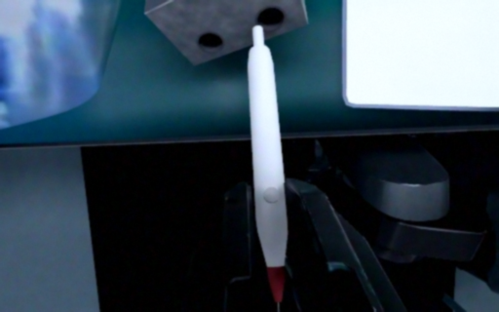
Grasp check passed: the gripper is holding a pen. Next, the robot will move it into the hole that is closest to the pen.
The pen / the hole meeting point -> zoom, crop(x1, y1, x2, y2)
crop(210, 0, 340, 130)
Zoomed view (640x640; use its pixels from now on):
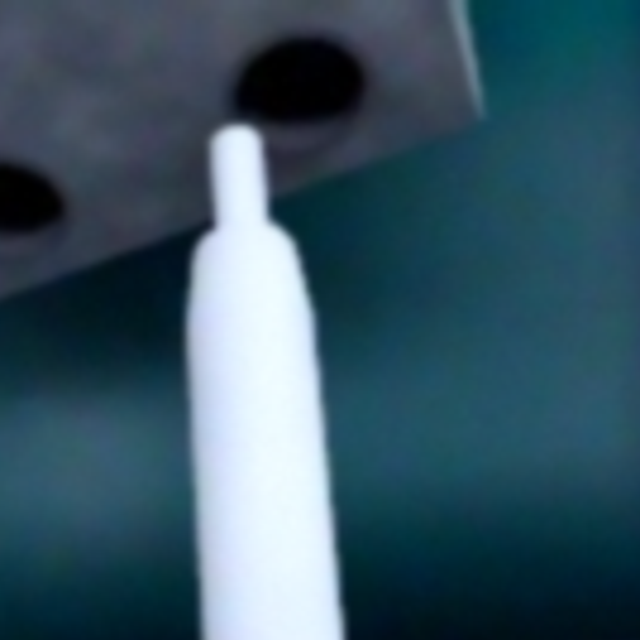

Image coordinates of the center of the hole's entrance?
(299, 96)

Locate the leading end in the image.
(236, 146)

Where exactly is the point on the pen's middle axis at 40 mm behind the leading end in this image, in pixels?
(261, 492)

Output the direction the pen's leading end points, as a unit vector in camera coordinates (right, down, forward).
[-0.04, -0.94, 0.35]

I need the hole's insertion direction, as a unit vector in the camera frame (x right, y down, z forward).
[-0.04, -0.93, 0.37]

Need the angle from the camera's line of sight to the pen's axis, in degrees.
44°

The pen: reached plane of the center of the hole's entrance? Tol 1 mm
No

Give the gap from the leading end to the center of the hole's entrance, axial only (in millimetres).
8.4 mm

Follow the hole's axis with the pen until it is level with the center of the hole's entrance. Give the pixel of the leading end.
(231, 85)

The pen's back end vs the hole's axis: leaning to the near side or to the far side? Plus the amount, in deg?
Far side, 1°

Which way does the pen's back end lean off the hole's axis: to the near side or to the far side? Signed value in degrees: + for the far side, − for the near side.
1

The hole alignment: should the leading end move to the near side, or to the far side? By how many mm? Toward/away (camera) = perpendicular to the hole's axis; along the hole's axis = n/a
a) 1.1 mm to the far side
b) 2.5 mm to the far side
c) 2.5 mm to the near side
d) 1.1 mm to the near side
b
